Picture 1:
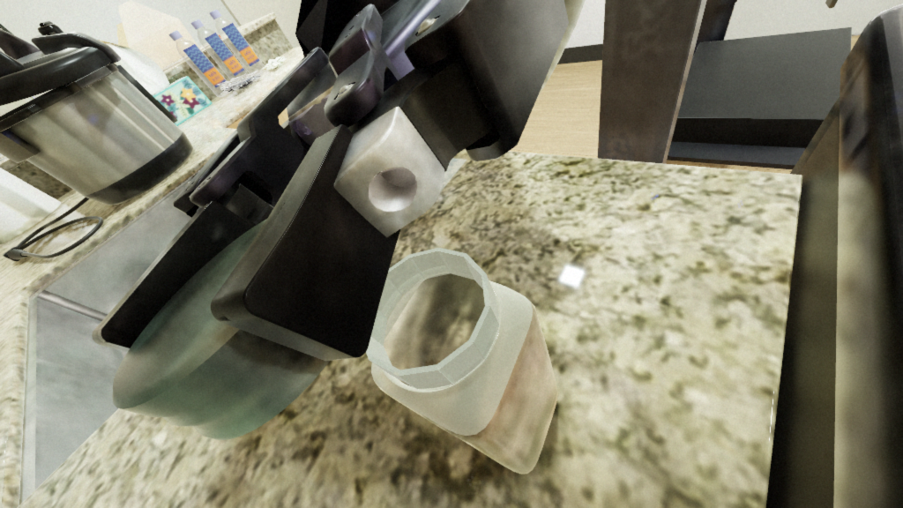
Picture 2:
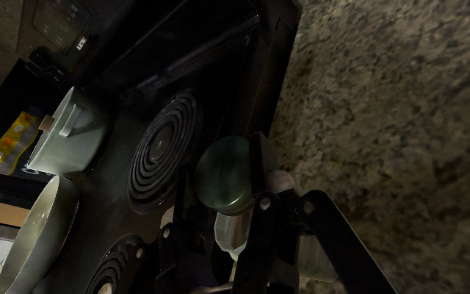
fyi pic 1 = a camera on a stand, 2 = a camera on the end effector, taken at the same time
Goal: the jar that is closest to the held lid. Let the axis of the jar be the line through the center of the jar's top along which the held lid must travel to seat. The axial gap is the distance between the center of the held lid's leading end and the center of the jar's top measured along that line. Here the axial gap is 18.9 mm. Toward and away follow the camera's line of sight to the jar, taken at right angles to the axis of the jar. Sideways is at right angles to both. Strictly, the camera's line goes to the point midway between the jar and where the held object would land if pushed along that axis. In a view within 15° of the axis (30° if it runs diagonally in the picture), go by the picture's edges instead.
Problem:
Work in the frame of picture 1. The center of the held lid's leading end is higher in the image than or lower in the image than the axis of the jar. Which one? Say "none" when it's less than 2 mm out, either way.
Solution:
Lower
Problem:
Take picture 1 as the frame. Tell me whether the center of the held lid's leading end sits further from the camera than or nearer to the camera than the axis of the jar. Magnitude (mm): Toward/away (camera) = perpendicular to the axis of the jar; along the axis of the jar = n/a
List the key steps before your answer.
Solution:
Picture 1: leading end at [287, 325], jar at [421, 303]
Picture 2: leading end at [237, 179], jar at [233, 221]
Let g be the gap along the axis, d the offset away from picture 1's camera, and s the offset downward in picture 1
s ≈ 24.5 mm
In picture 1 it looks 15.1 mm out along the axis: 0.62 g + 0.76 d - 0.18 s = 15.1
In picture 2 it looks 6.2 mm out along the axis: 0.74 g - 0.68 d - 0.03 s = 6.2
Solving: g = 18.8 mm, d = 10.3 mm
Final answer: Further, 10.3 mm
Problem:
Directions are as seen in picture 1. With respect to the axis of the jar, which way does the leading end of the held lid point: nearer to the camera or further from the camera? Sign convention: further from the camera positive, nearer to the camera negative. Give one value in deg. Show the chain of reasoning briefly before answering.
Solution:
If it were straight, the held lid would be seen about 53° from end-on
It's seen about 65° from end-on
Its rear end leans 65 - 53 = 12° further from the camera, so its leading end points nearer to the camera
Final answer: -12
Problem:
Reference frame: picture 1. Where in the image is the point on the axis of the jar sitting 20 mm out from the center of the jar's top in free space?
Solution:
[387, 260]
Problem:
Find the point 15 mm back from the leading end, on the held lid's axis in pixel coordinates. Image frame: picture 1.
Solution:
[224, 286]
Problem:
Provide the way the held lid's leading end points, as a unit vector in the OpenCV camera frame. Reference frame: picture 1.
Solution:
[0.47, 0.64, 0.60]
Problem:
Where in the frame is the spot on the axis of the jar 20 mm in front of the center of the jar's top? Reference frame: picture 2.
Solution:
[211, 213]
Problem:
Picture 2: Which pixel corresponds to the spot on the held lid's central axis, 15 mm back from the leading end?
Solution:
[223, 170]
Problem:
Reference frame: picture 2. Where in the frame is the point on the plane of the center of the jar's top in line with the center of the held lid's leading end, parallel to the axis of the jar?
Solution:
[257, 189]
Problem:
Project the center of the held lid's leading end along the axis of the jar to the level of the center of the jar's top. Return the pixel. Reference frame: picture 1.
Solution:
[337, 355]
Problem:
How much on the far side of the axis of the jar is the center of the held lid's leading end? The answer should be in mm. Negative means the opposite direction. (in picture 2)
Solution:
-9.0
